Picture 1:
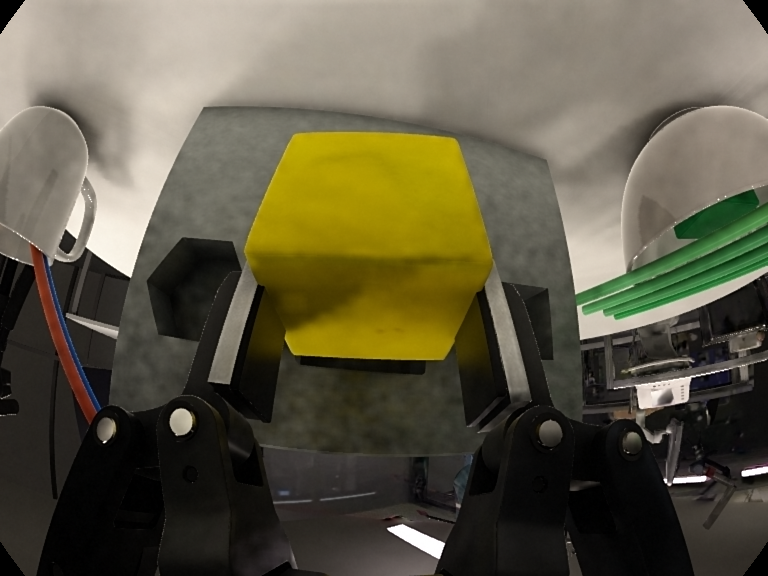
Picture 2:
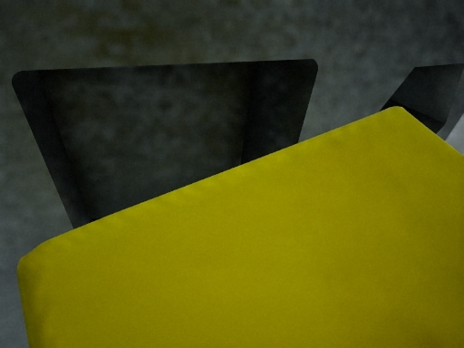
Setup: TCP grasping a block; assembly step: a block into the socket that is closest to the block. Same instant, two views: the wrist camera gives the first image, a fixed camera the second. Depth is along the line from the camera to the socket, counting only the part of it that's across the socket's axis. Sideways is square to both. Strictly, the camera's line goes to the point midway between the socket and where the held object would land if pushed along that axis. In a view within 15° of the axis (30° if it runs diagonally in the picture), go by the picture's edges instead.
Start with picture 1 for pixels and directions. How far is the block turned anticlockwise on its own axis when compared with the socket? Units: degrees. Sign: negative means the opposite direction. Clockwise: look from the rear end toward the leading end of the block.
1
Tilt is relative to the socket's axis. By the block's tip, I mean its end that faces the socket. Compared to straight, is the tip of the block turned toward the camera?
Yes
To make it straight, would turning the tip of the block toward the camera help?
No
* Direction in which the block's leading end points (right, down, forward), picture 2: [-0.54, -0.73, 0.42]
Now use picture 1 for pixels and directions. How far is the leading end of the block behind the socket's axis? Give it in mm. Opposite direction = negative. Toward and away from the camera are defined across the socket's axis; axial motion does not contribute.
0.1
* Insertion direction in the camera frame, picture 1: [-0.17, 0.31, 0.93]
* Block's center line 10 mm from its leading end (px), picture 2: x=266, y=285
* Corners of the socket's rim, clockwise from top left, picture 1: x=310, y=241, x=427, y=256, x=425, y=375, x=293, y=364
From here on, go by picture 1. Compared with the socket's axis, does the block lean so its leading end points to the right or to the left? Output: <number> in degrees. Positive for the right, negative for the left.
13
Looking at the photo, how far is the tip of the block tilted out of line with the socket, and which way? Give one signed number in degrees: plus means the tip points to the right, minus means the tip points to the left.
13°
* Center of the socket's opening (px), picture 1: x=365, y=306
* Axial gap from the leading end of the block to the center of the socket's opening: 15.1 mm
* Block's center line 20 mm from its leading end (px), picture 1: x=369, y=258
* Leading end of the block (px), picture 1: x=369, y=294
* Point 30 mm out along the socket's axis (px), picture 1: x=376, y=281
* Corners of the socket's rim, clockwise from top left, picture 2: x=6, y=71, x=321, y=57, x=274, y=227, x=99, y=291
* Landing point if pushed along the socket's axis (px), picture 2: x=202, y=185
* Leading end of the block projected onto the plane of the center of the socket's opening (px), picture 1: x=364, y=305
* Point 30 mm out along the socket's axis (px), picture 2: x=280, y=311
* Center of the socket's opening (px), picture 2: x=201, y=184
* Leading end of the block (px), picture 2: x=233, y=235
